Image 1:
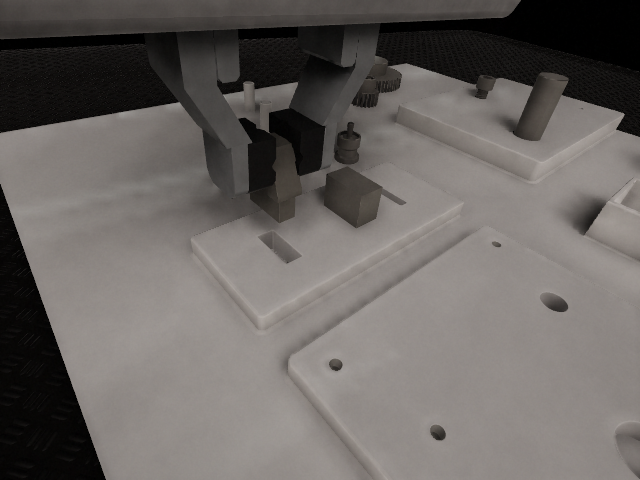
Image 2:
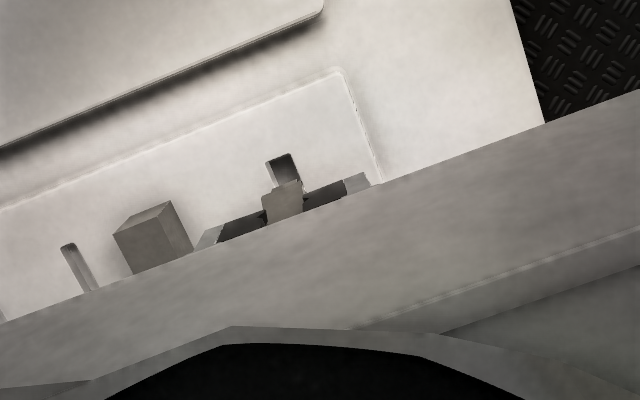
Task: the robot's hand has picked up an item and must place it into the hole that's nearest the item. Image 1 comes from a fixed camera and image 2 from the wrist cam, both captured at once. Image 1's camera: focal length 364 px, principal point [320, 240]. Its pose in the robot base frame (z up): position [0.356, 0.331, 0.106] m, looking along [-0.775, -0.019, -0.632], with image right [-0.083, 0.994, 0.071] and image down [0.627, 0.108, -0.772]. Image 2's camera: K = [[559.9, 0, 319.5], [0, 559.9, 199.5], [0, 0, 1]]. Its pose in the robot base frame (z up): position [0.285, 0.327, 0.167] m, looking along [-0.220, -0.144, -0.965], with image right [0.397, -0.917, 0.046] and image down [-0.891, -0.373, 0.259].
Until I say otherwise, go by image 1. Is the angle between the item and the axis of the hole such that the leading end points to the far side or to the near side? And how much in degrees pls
0°
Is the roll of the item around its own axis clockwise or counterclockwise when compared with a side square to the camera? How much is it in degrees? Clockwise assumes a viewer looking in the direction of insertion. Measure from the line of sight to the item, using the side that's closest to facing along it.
35° counterclockwise
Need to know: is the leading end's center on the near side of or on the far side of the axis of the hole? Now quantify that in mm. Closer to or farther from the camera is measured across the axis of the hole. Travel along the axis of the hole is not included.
2.5 mm to the far side
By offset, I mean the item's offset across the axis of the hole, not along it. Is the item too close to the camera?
No.
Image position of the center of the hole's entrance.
[279, 245]
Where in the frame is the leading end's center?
[271, 207]
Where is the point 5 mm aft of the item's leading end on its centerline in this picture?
[271, 195]
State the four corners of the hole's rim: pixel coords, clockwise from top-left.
[256, 236], [272, 229], [302, 255], [286, 263]
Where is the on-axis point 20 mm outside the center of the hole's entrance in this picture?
[279, 202]
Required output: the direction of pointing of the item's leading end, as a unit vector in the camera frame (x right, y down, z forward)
[-0.08, 0.77, 0.63]
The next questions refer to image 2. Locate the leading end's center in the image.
[298, 216]
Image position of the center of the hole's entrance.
[290, 189]
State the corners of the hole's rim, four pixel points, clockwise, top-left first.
[264, 163], [289, 152], [316, 215], [291, 225]
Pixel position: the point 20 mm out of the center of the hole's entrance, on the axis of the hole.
[290, 209]
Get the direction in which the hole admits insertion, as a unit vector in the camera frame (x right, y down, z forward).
[-0.05, -0.26, 0.96]
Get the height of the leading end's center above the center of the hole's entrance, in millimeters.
15.9
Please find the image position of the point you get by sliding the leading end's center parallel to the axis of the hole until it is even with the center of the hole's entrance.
[297, 200]
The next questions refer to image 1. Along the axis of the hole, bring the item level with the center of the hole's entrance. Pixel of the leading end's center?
[272, 241]
